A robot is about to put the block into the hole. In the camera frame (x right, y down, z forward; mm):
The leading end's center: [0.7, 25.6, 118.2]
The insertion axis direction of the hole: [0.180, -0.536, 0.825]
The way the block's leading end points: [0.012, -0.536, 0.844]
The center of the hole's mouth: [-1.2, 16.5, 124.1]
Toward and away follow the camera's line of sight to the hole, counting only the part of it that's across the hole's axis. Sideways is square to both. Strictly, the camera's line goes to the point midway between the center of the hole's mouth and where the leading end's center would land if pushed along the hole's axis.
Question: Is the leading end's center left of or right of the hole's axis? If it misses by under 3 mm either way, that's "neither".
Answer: right

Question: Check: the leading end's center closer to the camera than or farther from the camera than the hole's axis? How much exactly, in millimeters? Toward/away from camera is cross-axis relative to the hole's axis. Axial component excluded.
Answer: 4 mm farther

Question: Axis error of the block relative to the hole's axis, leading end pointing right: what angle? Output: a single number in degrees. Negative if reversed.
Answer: -9

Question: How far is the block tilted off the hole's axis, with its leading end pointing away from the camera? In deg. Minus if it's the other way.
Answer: 3
